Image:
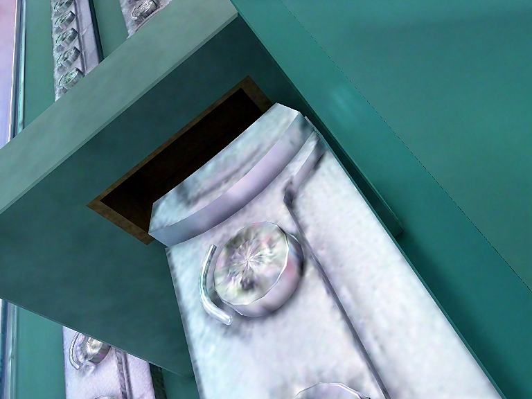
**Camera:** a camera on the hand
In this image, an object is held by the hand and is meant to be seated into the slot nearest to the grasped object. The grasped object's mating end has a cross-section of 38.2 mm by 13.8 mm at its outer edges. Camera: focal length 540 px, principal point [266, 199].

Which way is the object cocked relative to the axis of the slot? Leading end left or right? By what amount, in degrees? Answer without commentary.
0°

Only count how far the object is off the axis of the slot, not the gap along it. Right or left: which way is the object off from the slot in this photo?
It's off to the right.

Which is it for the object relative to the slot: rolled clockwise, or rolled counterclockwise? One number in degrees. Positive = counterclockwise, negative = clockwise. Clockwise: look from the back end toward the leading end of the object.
1

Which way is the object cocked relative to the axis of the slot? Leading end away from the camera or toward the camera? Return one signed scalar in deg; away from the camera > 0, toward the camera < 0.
2

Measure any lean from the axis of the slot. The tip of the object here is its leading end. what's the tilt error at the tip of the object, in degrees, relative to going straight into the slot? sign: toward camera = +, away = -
-2°

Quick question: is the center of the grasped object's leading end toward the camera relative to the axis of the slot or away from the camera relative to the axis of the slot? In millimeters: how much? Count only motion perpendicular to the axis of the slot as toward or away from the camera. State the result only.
toward, 9 mm

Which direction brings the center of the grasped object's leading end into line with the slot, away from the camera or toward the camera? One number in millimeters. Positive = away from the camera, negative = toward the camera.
9

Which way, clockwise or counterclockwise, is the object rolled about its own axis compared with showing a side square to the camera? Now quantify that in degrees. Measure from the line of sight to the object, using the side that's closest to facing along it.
counterclockwise, 19°

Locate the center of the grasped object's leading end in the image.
[233, 172]

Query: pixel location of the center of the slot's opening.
[193, 167]

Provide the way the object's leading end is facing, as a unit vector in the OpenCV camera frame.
[-0.30, -0.62, 0.73]

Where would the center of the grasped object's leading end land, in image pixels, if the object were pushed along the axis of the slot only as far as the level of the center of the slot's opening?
[213, 127]

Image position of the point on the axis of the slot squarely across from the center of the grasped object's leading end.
[210, 214]
